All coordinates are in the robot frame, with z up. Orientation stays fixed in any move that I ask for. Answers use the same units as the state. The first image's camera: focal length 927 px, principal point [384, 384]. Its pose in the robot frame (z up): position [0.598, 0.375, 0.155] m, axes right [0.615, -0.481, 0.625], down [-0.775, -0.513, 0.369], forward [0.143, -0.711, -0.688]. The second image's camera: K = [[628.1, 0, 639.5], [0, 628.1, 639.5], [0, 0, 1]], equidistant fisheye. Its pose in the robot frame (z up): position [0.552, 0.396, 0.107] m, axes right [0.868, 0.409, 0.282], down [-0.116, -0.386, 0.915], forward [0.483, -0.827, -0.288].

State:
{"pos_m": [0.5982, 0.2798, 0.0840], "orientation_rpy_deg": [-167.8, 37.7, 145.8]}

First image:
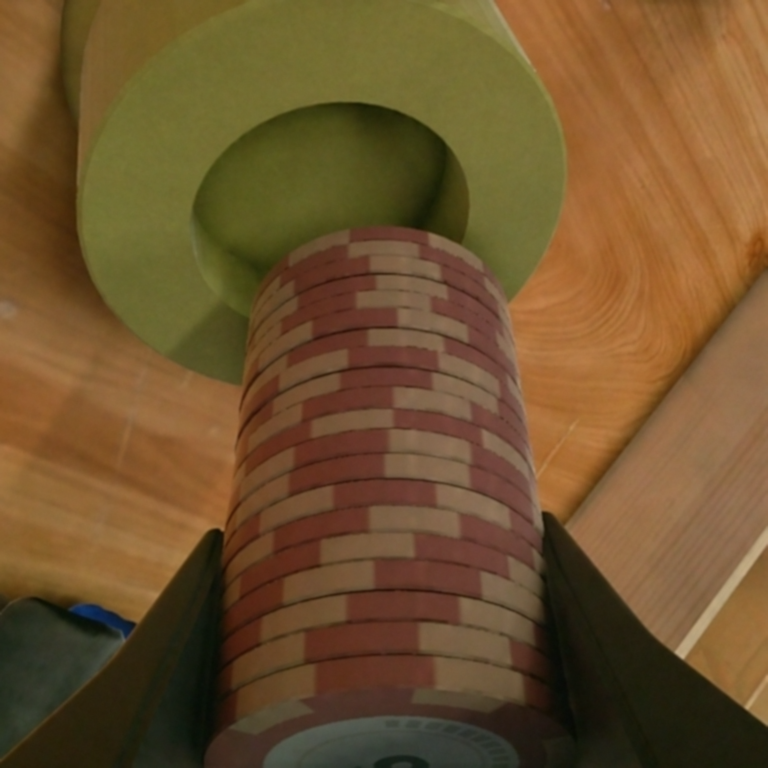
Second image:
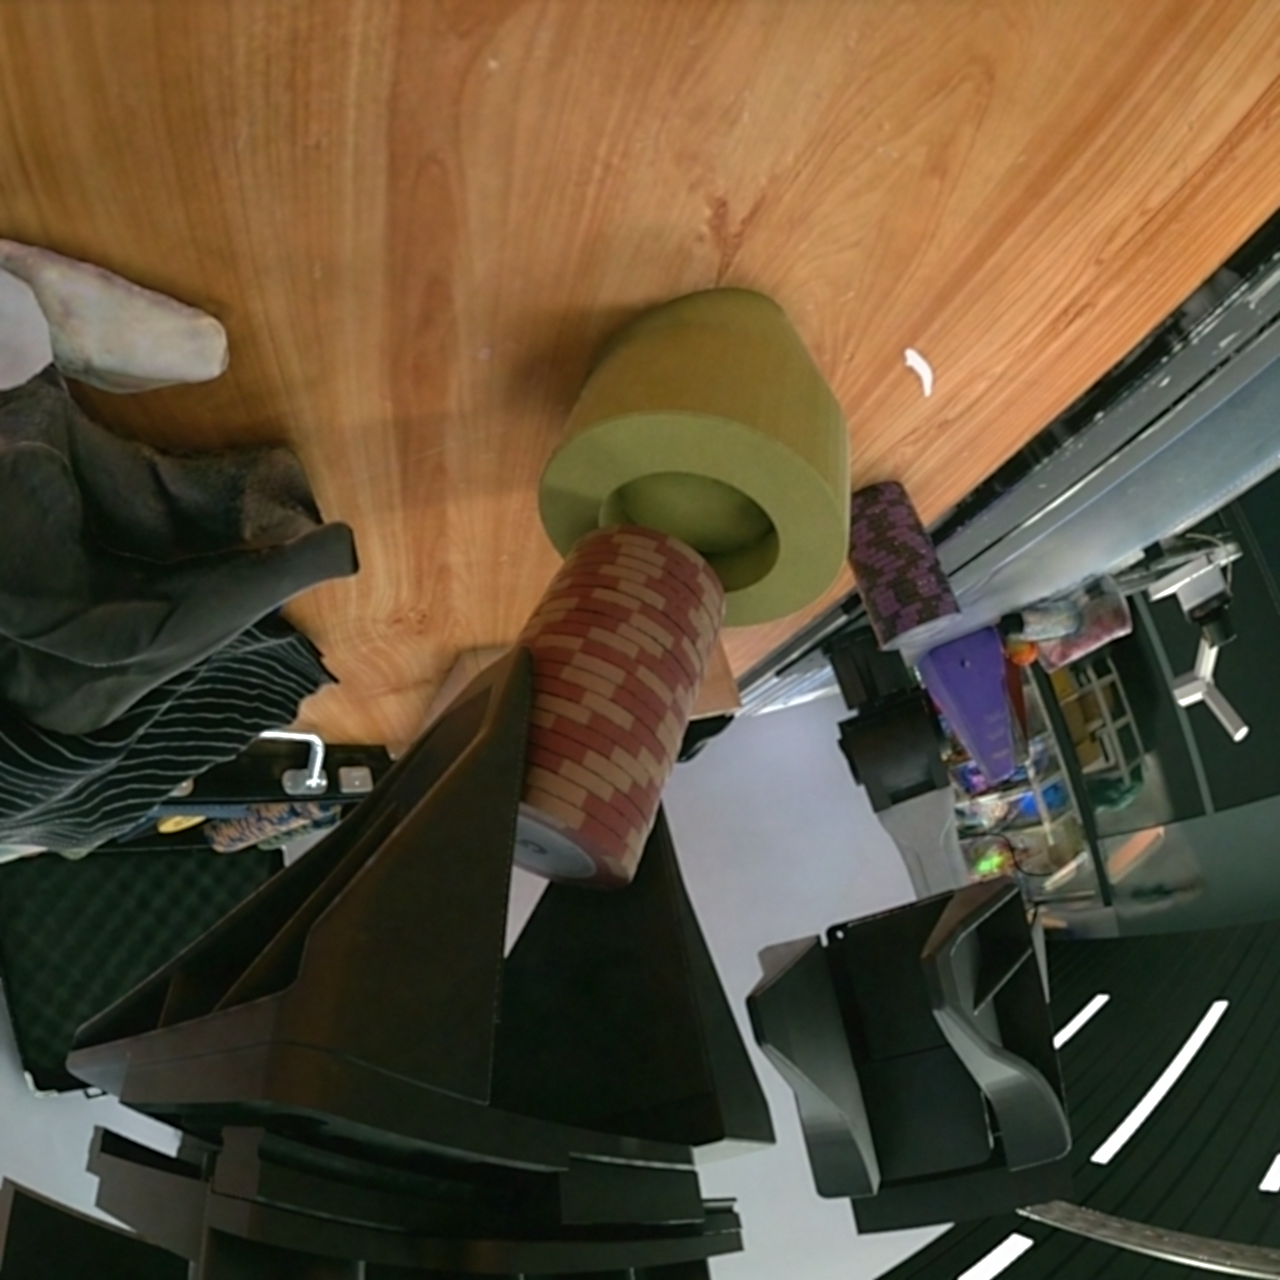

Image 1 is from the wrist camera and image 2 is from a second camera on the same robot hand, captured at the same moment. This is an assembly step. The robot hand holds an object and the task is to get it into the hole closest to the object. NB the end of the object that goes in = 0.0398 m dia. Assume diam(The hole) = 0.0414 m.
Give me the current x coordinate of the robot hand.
0.5982
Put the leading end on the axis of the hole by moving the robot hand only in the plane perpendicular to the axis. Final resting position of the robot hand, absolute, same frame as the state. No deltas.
[0.6001, 0.2950, 0.0852]
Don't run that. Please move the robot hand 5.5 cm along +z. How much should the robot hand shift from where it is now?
[0.0000, 0.0000, 0.0550]
